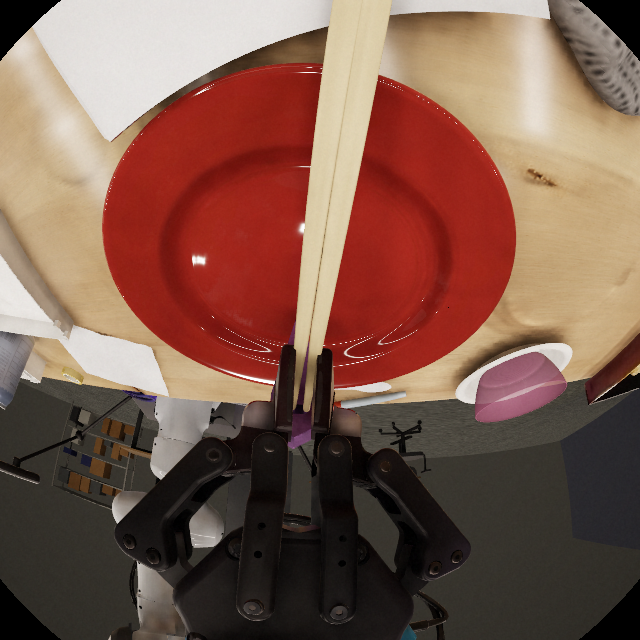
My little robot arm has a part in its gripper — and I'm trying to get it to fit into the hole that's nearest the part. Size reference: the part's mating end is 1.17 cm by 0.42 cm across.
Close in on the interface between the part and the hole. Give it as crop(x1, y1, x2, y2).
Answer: crop(250, 350, 350, 450)
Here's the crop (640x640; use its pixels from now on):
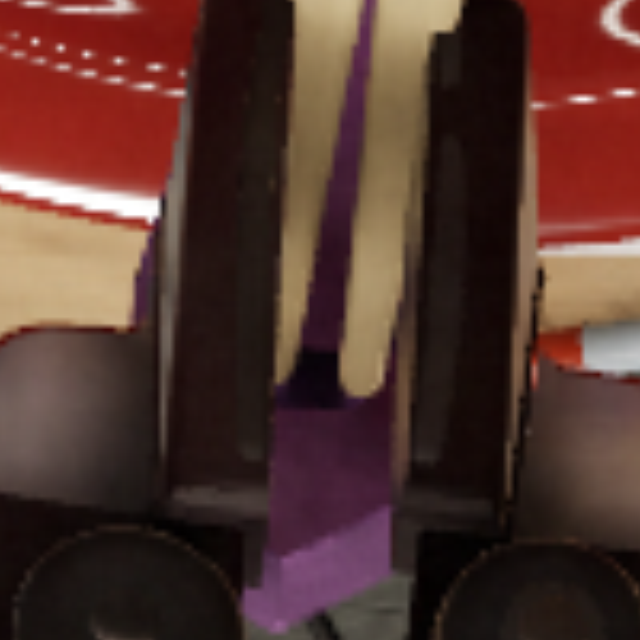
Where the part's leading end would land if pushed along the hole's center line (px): [315, 384]
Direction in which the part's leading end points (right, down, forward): [-0.12, 0.72, 0.68]
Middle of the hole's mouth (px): [291, 377]
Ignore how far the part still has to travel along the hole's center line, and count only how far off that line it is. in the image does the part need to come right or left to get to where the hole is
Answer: left
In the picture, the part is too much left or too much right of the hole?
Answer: Too much right
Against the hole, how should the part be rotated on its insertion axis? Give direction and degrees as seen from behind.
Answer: Anticlockwise 6°
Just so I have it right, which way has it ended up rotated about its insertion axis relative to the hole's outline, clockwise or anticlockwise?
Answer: Clockwise
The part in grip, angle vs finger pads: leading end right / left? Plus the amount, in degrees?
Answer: 0°
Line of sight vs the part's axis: 29°
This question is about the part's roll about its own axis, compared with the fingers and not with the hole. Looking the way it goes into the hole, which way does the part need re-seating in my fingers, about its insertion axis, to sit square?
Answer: Counterclockwise
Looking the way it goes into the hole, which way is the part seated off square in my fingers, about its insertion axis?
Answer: Clockwise
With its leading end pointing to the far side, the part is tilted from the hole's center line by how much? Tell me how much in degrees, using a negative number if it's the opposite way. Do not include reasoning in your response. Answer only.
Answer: -10
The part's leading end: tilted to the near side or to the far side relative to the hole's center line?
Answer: Near side
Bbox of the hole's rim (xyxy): [216, 344, 365, 409]
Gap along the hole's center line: 4 mm
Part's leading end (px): [317, 370]
